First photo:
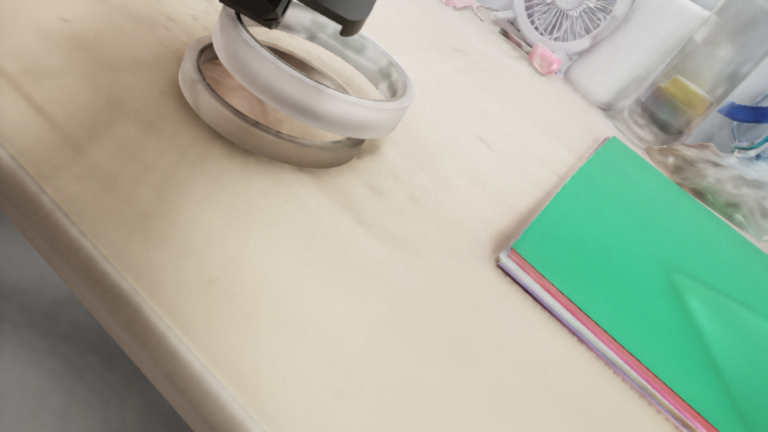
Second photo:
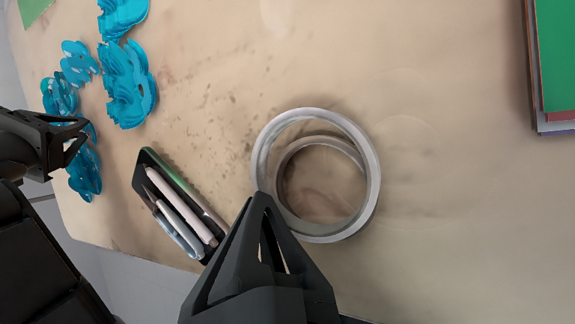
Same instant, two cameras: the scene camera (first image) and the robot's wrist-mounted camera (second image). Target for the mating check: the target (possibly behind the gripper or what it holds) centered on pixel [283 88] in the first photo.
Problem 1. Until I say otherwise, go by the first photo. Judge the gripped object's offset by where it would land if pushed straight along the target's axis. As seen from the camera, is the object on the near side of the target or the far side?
far
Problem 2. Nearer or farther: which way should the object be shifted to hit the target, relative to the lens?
Nearer
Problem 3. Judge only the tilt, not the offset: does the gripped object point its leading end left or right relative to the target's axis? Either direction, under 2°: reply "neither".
neither
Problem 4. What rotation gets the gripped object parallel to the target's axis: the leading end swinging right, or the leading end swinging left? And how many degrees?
0°
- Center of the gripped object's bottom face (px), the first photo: [311, 75]
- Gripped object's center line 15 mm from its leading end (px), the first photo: [324, 47]
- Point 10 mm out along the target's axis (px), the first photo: [292, 69]
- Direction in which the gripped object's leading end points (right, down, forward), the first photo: [-0.47, 0.71, 0.53]
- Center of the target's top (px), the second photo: [317, 191]
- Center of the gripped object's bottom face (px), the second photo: [312, 173]
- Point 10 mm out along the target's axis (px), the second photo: [312, 195]
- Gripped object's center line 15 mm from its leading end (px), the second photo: [304, 177]
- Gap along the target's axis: 5.8 mm
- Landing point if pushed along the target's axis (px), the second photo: [315, 171]
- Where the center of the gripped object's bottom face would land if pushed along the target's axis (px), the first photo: [306, 86]
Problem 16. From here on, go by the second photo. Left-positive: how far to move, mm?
-2.2 mm
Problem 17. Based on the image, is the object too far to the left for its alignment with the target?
Yes
